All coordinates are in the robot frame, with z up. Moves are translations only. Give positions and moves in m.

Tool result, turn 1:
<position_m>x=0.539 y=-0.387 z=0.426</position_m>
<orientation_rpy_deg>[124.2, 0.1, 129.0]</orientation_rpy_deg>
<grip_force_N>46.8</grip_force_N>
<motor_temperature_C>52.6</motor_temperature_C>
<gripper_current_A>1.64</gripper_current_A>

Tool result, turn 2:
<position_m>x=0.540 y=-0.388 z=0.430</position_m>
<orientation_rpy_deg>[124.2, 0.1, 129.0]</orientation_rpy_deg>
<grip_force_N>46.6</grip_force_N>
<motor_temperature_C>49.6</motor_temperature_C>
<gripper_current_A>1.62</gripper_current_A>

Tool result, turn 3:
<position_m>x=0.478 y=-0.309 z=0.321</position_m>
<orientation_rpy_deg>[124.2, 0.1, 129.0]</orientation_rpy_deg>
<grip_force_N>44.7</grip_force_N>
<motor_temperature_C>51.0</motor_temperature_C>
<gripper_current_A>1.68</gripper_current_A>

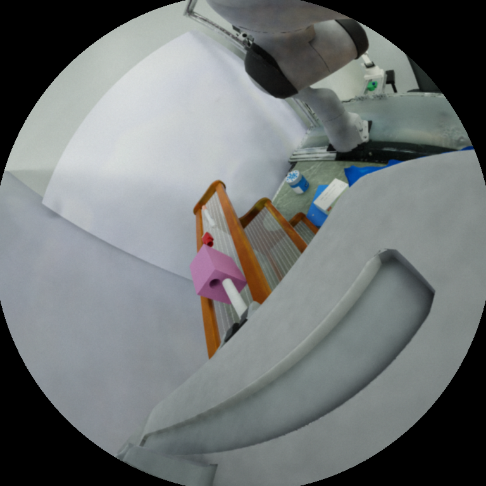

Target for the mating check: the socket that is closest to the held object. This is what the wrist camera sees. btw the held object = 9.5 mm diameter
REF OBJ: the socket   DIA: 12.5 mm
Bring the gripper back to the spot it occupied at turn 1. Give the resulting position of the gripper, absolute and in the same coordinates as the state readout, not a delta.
x=0.539 y=-0.387 z=0.426
